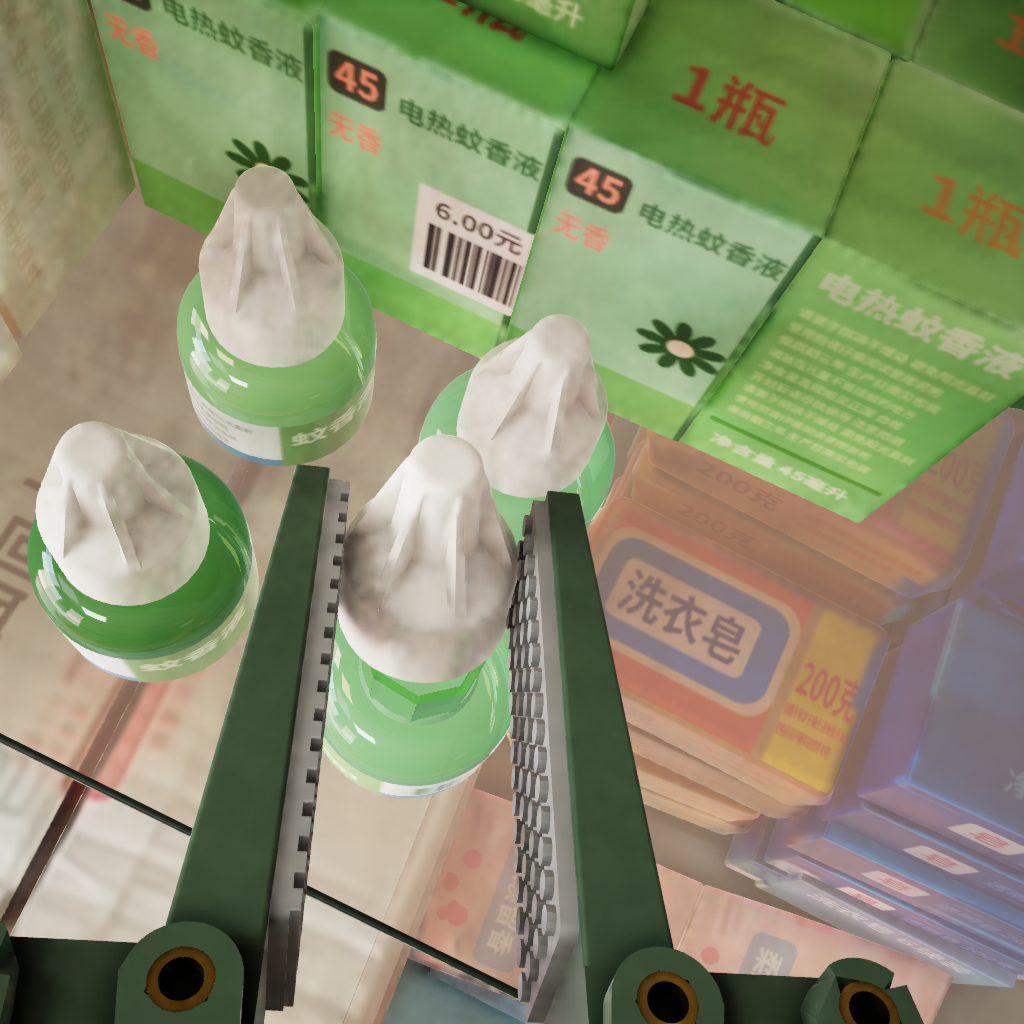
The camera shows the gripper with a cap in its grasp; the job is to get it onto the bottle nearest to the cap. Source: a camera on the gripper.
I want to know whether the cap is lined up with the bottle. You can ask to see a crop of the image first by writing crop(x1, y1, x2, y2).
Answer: crop(240, 410, 680, 850)
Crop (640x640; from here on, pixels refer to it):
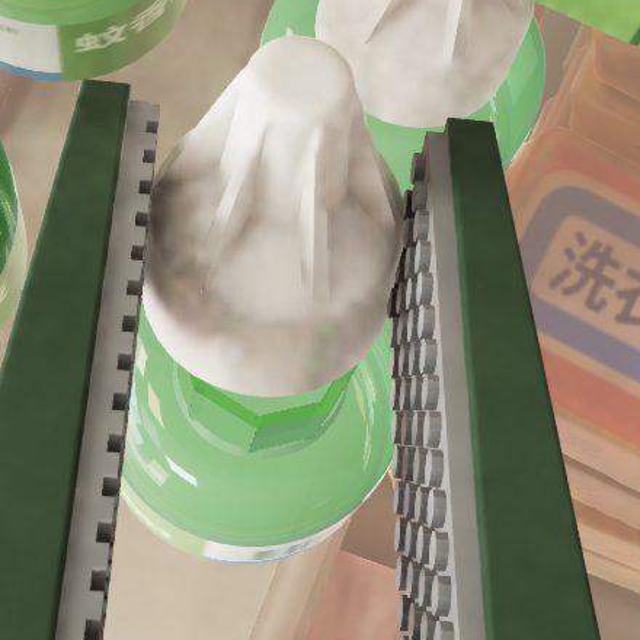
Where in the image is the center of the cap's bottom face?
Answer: (266, 284)
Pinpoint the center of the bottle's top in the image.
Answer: (272, 335)
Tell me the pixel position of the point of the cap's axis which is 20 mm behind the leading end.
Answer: (282, 187)
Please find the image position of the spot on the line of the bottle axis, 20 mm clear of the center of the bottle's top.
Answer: (287, 289)
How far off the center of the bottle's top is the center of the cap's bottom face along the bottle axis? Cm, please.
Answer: Unclear from nearly end-on: roughly 0.40 to 2.40 cm. A look from the side would settle it.
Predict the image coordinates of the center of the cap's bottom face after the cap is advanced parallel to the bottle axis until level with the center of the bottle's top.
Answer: (259, 308)
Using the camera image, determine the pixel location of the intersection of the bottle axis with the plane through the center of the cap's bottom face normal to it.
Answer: (280, 312)
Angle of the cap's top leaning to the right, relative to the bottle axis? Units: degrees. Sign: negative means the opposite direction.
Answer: 0
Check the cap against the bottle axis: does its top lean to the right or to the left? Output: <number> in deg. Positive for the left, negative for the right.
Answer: 0
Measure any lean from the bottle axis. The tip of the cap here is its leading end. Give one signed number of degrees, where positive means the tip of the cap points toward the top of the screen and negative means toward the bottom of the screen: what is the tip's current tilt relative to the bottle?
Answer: -14
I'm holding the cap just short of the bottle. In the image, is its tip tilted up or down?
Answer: Down
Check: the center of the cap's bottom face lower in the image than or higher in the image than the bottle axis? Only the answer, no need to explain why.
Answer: higher
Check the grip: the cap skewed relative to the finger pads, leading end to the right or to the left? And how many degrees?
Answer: 1° right
